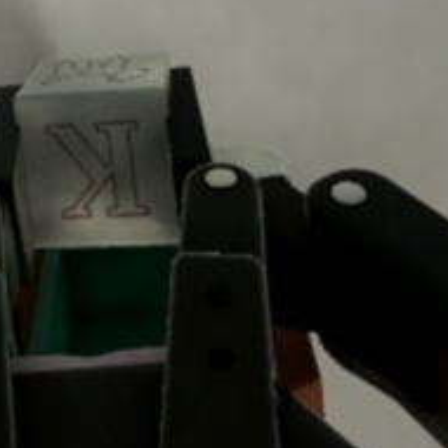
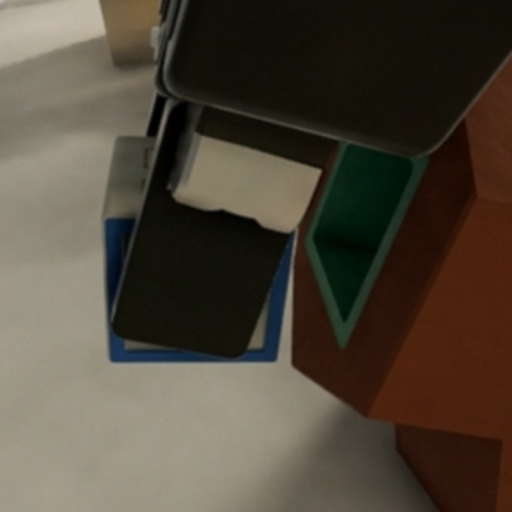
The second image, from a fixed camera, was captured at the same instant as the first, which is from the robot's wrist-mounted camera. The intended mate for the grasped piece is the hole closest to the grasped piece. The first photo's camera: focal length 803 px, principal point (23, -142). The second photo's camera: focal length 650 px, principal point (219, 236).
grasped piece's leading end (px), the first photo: (114, 213)
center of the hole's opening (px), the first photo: (128, 298)
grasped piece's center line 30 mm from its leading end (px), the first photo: (96, 72)
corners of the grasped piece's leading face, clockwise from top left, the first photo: (56, 187), (187, 182), (185, 246), (30, 250)
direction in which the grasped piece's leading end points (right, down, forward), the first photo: [0.13, 0.99, -0.02]
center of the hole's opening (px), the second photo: (354, 208)
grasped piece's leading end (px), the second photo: (276, 247)
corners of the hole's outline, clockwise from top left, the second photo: (363, 101), (415, 166), (344, 326), (311, 237)
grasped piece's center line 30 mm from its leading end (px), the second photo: (111, 245)
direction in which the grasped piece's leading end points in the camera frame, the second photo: [1.00, 0.01, 0.09]
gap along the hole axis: 12 mm
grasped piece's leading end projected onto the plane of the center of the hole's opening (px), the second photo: (337, 259)
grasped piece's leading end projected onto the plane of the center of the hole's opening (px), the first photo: (121, 263)
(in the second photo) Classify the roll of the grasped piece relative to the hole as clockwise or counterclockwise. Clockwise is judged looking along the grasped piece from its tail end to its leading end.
clockwise
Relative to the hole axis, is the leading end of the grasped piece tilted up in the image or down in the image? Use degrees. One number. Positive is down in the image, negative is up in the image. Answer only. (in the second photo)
-11
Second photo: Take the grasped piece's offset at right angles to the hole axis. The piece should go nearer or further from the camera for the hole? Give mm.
Nearer, 3 mm.
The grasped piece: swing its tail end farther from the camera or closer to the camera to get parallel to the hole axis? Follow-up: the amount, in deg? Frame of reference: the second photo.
closer, 4°
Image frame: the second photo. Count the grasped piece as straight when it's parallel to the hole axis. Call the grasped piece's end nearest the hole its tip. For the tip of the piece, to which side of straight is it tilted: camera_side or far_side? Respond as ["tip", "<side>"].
["tip", "camera_side"]
